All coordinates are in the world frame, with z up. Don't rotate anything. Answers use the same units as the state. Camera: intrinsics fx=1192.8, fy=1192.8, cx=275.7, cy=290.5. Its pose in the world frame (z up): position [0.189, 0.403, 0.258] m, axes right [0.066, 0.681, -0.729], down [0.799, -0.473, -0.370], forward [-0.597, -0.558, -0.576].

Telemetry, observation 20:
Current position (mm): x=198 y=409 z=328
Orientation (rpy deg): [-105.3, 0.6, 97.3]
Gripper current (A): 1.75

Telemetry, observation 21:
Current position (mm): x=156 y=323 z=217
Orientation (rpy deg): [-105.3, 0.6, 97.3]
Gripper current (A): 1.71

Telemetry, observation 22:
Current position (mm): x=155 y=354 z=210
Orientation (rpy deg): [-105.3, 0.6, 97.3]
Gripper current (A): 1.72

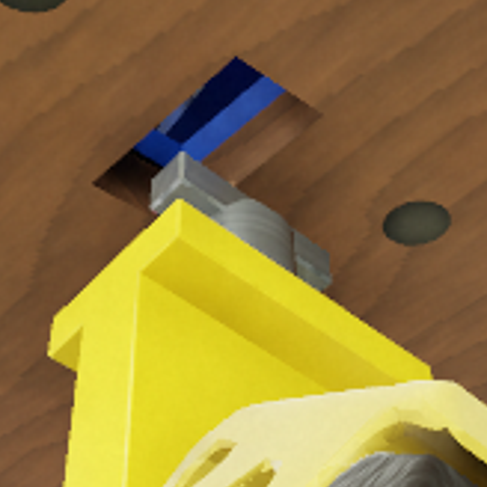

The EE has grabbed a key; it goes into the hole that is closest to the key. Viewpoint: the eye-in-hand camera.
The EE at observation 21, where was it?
x=156 y=323 z=217

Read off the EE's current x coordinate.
155

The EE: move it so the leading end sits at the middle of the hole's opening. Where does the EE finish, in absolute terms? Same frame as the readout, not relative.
x=151 y=355 z=215

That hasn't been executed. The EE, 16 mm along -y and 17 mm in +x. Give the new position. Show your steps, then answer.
Now at x=155 y=354 z=210
Move by x=17 y=-16 z=0
x: 155 + 17 = 172
y: 354 - 16 = 338
z: 210 + 0 = 210
Answer: x=172 y=338 z=210
